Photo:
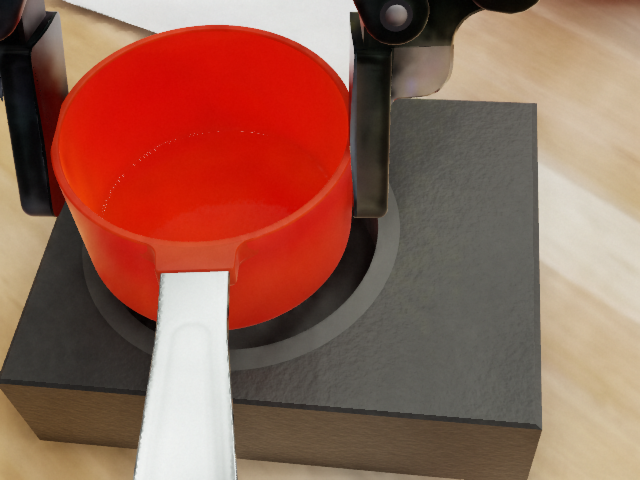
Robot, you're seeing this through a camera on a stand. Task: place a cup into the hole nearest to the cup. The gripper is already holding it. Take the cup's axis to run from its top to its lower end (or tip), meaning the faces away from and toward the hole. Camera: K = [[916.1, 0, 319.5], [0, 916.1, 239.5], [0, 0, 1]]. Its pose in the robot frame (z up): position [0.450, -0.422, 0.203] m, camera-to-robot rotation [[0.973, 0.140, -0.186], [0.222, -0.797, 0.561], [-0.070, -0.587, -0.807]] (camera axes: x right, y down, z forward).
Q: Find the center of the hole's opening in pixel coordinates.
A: [240, 228]
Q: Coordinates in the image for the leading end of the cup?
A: [221, 223]
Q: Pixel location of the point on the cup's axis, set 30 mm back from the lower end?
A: [205, 134]
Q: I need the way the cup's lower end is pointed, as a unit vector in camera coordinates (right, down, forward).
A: [0.02, 0.60, 0.80]
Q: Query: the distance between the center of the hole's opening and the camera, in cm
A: 21.9 cm
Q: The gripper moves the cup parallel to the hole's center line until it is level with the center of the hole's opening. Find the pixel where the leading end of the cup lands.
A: [224, 237]
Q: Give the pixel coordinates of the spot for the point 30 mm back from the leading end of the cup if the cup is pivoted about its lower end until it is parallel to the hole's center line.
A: [198, 136]
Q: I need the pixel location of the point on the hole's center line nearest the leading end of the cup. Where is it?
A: [237, 215]
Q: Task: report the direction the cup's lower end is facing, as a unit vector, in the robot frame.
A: [-0.05, -0.02, -1.00]
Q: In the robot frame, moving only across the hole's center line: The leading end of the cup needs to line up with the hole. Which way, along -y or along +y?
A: +y
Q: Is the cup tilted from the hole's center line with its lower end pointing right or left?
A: left
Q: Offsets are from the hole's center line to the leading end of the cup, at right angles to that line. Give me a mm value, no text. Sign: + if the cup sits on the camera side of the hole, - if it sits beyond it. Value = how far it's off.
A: 1
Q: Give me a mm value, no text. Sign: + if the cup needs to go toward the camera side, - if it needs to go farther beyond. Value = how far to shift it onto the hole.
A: -1
